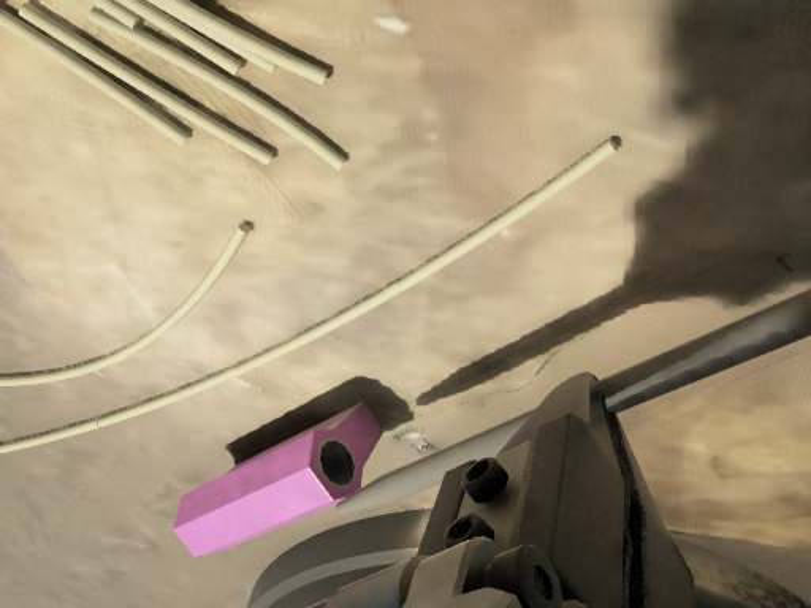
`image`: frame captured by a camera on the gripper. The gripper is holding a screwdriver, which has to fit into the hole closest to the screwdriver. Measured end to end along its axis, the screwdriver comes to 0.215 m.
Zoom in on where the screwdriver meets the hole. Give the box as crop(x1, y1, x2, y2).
crop(230, 378, 460, 608)
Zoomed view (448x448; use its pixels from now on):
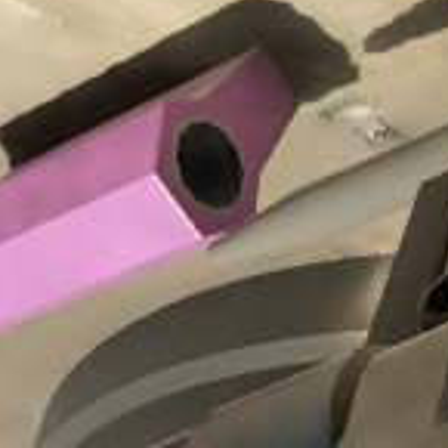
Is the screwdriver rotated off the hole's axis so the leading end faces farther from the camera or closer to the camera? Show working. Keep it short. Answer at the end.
If it were straight, the screwdriver would be seen about 47° from end-on
It's seen about 45° from end-on
Its back end leans 47 - 45 = 2° closer to the camera, so its leading end points farther from the camera
Answer: Farther
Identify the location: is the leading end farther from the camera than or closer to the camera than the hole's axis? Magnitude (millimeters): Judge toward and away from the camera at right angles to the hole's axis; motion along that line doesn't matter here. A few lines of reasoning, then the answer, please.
Leading end at (215, 253), hole at (210, 164)
Gap along the axis ≈ 0.9 mm
Pushed straight in, it lands at (209, 256)
Its miss has a component of 33.8 px closer to the camera
Scale that way ≈ 6.25 px/mm
Offset = 33.8 / 6.25 = 5.4 mm
Answer: Closer, 5.4 mm
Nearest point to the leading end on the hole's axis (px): (215, 162)
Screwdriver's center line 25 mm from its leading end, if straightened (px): (388, 184)
